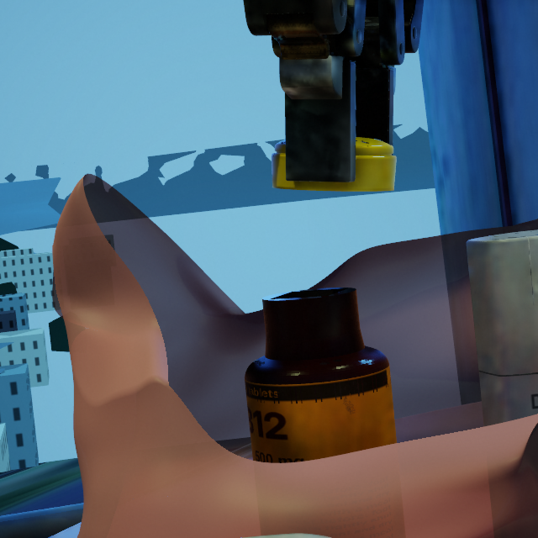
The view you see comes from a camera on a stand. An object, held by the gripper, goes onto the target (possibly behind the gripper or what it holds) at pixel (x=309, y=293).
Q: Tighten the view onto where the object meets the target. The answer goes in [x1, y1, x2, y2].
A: [220, 70, 500, 350]
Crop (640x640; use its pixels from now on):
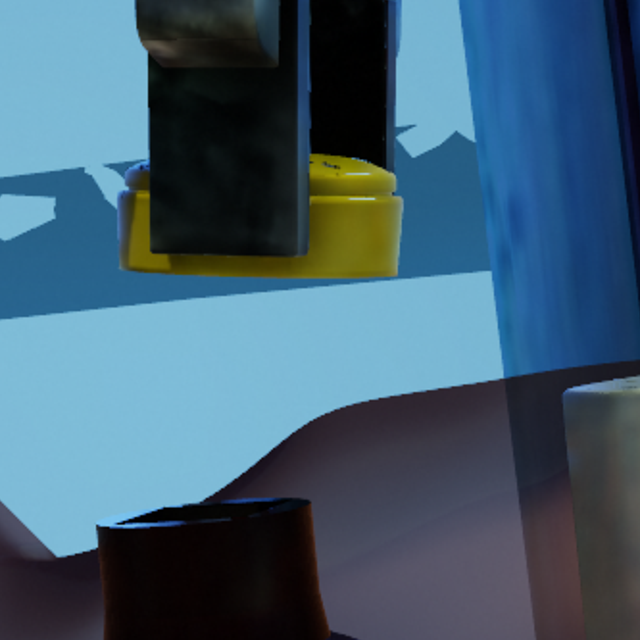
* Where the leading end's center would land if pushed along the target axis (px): (280, 506)
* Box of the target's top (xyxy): [95, 497, 310, 527]
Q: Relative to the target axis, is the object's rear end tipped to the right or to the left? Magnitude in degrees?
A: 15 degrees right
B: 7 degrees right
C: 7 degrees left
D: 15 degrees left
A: B
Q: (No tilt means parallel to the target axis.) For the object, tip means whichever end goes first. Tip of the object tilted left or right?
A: Left
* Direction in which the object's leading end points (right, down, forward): [-0.02, 0.99, 0.11]
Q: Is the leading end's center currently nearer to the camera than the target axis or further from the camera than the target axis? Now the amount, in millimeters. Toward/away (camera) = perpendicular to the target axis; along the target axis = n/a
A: Can't tell exactly from this view: probably between 13 mm nearer and 1 mm nearer. A closer look or another angle would help.
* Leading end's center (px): (257, 271)
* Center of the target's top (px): (203, 512)
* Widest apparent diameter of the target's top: 216 px
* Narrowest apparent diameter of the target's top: 21 px
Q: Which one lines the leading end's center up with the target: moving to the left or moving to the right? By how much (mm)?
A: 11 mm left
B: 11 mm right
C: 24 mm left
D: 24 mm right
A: A
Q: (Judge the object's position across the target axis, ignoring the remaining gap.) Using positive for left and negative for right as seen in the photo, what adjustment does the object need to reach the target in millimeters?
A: +11 mm
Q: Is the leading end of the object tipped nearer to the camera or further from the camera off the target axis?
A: Further
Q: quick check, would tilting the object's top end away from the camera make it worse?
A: no
